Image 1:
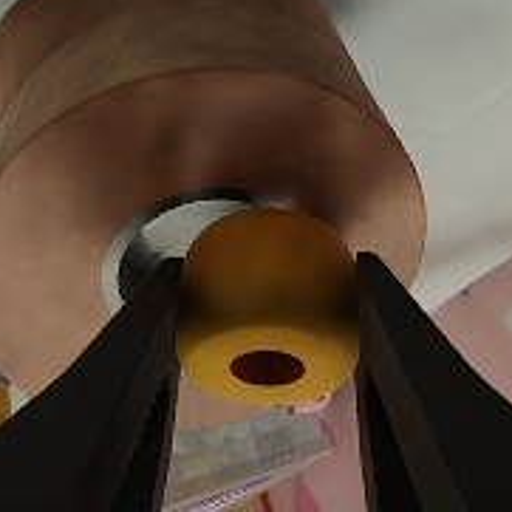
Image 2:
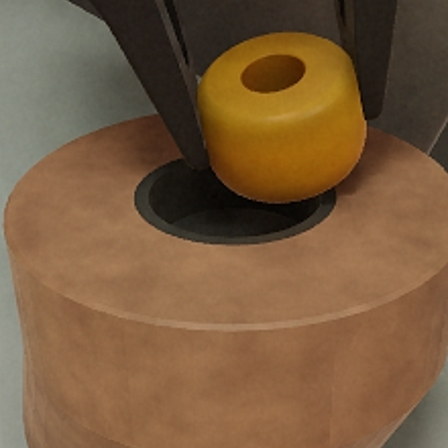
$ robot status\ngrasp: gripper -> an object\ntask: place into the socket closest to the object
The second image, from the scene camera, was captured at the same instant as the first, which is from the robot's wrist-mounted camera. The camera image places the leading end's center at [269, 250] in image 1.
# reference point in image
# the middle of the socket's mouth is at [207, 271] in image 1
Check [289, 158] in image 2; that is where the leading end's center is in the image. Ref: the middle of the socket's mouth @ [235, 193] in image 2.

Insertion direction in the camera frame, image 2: [0.01, 0.83, 0.55]
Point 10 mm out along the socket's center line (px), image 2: [234, 140]
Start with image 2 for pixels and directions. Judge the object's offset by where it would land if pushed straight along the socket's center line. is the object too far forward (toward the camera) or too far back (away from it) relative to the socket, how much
too far back, 7.2 mm
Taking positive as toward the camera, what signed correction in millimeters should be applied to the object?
+7.2 mm
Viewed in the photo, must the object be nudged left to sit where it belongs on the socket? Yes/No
Yes
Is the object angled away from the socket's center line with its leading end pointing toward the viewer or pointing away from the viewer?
Away
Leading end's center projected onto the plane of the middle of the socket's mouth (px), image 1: [266, 235]
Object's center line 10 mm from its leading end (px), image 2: [280, 113]
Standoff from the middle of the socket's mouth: 3.4 mm
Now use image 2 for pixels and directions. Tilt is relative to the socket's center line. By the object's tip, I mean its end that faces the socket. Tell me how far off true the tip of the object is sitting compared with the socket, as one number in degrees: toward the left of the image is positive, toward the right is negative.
-10°
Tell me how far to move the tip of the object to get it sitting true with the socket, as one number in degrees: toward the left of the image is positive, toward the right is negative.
10°
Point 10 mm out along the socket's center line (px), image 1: [213, 321]
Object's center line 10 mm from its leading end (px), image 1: [268, 310]
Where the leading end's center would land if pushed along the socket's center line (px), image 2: [288, 175]
